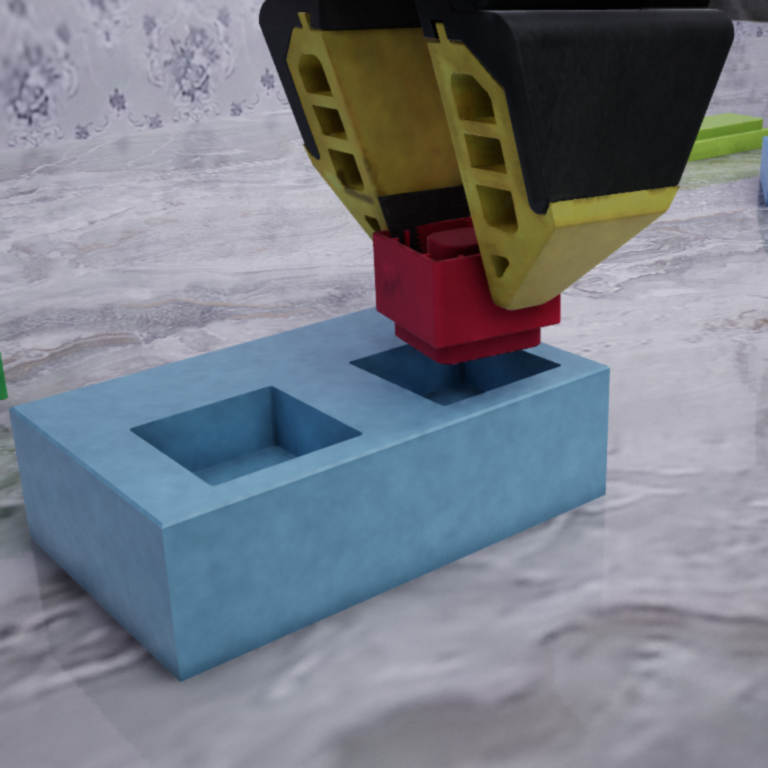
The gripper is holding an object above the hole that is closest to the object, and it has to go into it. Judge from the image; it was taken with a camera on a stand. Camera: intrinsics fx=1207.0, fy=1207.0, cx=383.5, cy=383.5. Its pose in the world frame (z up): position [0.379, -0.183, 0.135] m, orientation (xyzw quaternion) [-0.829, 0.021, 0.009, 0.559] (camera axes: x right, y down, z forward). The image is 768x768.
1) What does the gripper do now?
Turn the object 12° counterclockwise, as seen from its top. Shift the object 3.1 mm left and 2.2 mm closer to the camera. Then guide it straight in.
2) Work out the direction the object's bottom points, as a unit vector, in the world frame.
[0.01, -0.01, -1.00]
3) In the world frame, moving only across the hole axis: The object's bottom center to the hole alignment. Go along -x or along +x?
-x
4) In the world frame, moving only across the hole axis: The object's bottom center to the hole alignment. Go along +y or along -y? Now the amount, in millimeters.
2.0 mm -y
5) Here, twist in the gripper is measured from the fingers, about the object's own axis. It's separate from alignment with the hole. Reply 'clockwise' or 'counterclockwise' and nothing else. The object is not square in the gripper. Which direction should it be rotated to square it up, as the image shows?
counterclockwise
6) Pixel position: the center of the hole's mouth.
[453, 363]
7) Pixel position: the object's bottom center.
[466, 339]
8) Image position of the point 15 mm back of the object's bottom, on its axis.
[465, 277]
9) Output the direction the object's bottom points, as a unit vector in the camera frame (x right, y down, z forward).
[0.05, 0.93, 0.37]
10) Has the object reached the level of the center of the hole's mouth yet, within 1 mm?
no
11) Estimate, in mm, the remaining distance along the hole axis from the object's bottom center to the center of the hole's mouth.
5.2 mm
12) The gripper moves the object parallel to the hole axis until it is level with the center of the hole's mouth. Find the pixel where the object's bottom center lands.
[466, 360]
